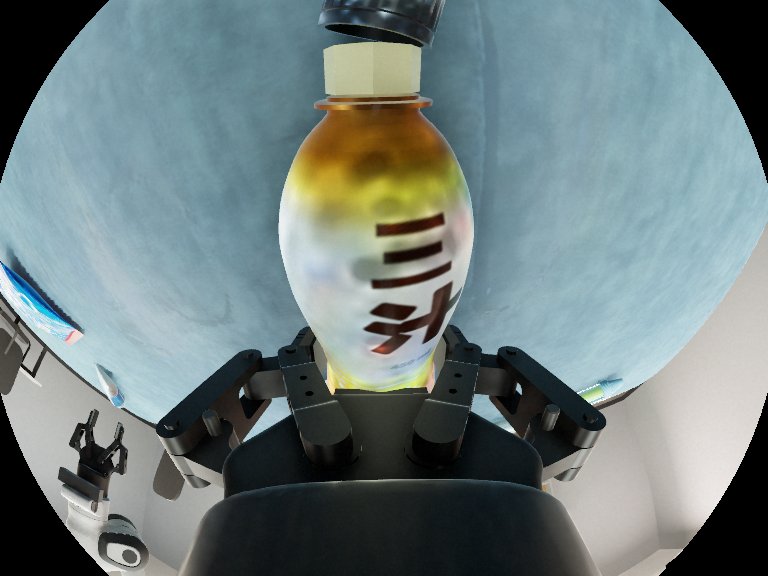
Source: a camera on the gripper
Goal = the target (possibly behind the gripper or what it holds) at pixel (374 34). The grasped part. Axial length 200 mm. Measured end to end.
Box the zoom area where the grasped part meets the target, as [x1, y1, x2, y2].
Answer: [130, 0, 500, 370]
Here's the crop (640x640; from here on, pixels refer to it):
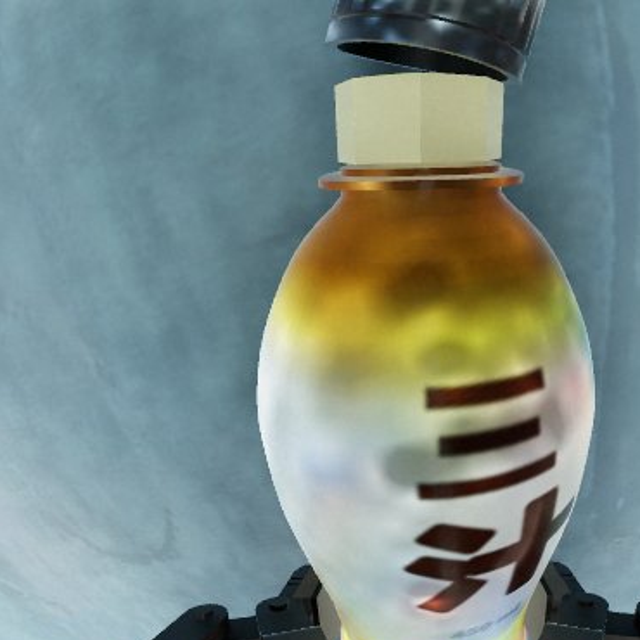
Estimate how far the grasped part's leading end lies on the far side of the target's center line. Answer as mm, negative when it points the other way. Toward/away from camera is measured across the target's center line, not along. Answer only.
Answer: -2
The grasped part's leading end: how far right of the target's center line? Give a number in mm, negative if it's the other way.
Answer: 0
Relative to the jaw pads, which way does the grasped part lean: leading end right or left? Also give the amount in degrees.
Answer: Left, 1°
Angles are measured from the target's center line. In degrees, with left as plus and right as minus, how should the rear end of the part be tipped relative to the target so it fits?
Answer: +14°
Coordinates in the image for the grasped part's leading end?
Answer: [419, 80]
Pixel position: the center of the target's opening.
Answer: [423, 60]
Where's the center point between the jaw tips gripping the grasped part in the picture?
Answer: [431, 579]
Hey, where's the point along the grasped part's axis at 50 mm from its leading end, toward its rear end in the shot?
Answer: [424, 356]
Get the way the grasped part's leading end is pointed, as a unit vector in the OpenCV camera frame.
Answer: [0.00, -0.71, -0.70]
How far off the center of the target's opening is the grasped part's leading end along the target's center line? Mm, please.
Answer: 4 mm
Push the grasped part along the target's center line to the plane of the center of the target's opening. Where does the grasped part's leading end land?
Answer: [425, 58]
